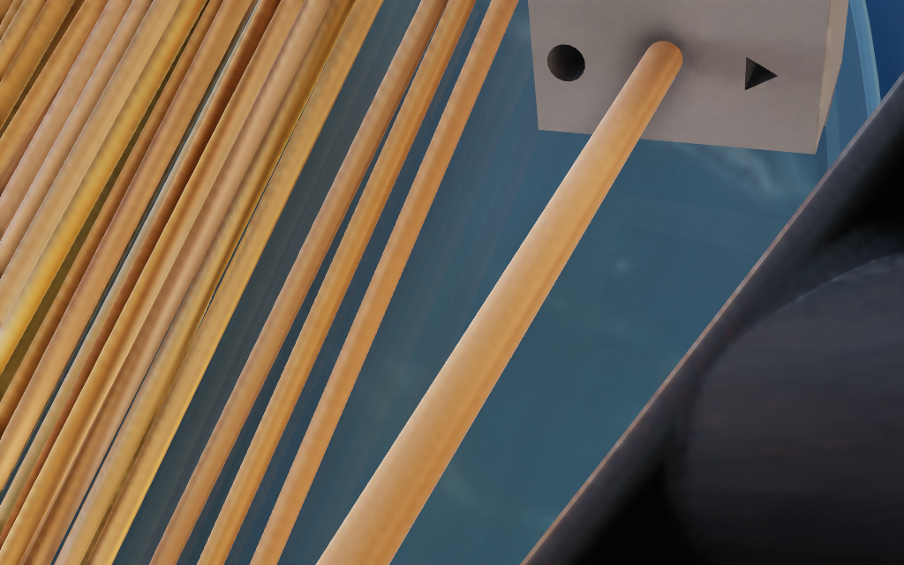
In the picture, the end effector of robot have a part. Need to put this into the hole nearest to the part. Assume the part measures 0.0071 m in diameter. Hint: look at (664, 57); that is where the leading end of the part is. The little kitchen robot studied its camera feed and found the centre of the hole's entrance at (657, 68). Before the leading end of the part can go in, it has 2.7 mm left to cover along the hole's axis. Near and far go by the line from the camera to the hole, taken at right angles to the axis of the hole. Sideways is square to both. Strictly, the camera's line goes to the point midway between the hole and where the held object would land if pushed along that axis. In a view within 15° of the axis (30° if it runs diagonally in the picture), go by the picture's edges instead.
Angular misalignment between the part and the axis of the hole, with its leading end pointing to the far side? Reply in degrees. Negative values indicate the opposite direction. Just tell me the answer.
-1
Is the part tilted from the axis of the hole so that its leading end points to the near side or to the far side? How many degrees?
near side, 1°
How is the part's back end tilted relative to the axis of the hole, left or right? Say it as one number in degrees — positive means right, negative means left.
0
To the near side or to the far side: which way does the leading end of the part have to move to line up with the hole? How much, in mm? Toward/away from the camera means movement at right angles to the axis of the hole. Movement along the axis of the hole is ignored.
far side, 4.2 mm
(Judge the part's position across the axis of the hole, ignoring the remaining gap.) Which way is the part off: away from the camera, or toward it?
toward
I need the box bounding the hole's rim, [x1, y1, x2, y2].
[637, 49, 677, 87]
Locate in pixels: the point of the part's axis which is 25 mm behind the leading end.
(627, 118)
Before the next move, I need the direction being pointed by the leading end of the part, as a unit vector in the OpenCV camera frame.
[0.41, -0.58, 0.70]
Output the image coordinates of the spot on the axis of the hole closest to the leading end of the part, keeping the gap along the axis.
(653, 74)
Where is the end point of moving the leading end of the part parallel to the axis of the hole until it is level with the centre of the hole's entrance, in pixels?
(668, 51)
